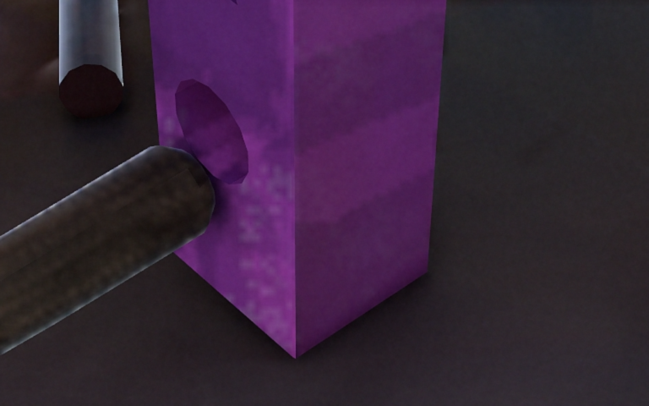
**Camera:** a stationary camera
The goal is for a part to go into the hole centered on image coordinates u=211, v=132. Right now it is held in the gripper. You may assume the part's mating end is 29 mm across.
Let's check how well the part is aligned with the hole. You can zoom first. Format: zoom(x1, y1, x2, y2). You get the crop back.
zoom(0, 10, 330, 340)
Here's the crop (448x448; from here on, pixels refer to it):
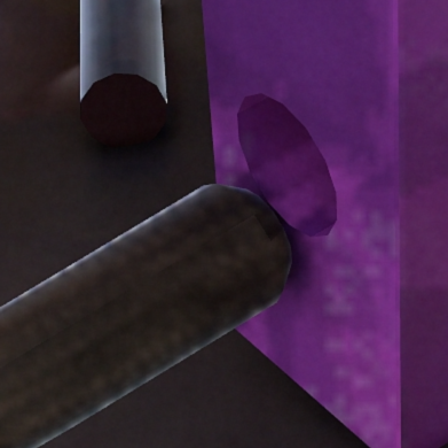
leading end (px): [262, 230]
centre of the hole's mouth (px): [286, 166]
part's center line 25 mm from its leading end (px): [167, 287]
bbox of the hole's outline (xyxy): [237, 93, 336, 236]
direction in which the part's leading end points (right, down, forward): [0.75, -0.48, 0.46]
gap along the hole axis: 3 mm
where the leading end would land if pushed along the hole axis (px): [272, 224]
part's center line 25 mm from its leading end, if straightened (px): [167, 285]
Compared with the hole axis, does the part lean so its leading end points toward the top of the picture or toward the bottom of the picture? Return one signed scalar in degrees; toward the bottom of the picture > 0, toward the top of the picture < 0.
-1
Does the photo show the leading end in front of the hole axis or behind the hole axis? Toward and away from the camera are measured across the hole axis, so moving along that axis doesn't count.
behind
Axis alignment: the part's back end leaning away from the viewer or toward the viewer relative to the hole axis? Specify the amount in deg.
away, 1 degree
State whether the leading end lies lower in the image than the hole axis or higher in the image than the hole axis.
lower
